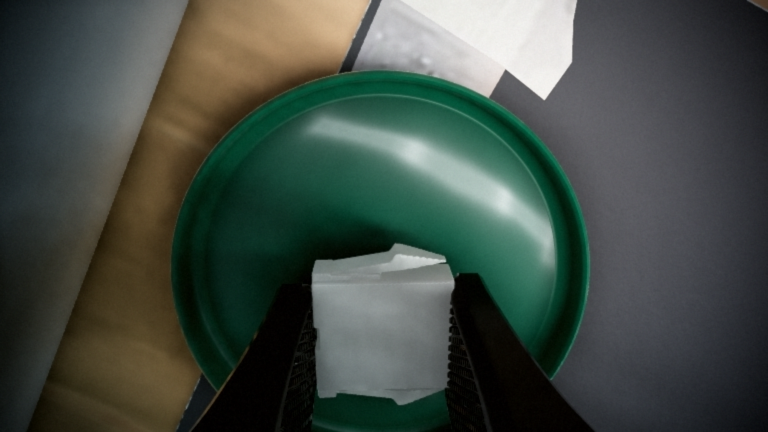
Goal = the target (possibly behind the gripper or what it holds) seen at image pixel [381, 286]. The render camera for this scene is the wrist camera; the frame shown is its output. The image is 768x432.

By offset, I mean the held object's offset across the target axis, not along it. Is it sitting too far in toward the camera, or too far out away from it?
Too far out away from it

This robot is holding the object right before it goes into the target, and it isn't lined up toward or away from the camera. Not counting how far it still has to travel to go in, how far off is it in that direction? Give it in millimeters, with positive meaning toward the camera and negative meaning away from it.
-4 mm

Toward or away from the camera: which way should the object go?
Toward the camera
